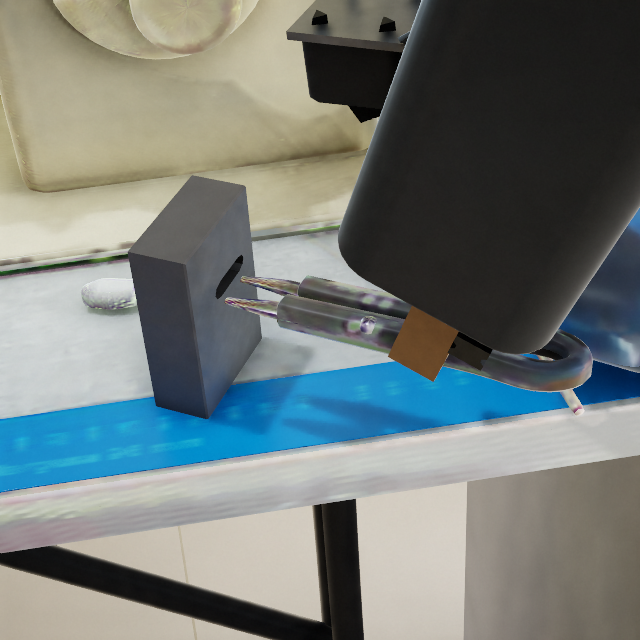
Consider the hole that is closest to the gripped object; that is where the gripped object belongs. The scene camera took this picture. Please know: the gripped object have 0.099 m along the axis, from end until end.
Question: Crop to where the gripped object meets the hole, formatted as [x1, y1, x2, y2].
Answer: [130, 110, 500, 480]
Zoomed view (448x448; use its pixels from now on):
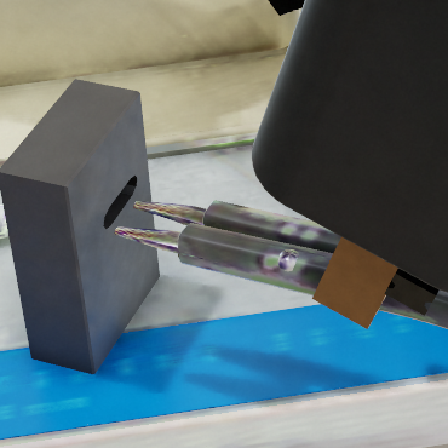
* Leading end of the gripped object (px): x=125, y=217
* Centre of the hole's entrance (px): x=120, y=202
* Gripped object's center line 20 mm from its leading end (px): x=206, y=235
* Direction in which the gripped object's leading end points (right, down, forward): [-0.92, -0.22, 0.32]
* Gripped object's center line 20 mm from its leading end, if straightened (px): x=206, y=235
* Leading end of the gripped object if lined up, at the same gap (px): x=147, y=207
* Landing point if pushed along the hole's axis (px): x=98, y=211
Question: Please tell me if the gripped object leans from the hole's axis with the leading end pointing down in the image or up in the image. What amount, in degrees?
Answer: 0°
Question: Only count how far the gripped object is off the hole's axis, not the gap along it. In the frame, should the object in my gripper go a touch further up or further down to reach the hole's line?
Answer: up
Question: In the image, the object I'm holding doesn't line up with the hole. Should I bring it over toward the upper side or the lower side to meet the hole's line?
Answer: upper
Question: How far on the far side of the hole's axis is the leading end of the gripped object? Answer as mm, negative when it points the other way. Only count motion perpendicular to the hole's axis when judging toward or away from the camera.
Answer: -11.6
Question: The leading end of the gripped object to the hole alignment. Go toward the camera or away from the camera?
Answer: Away
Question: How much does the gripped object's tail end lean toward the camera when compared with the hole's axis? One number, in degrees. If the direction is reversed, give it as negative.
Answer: 0
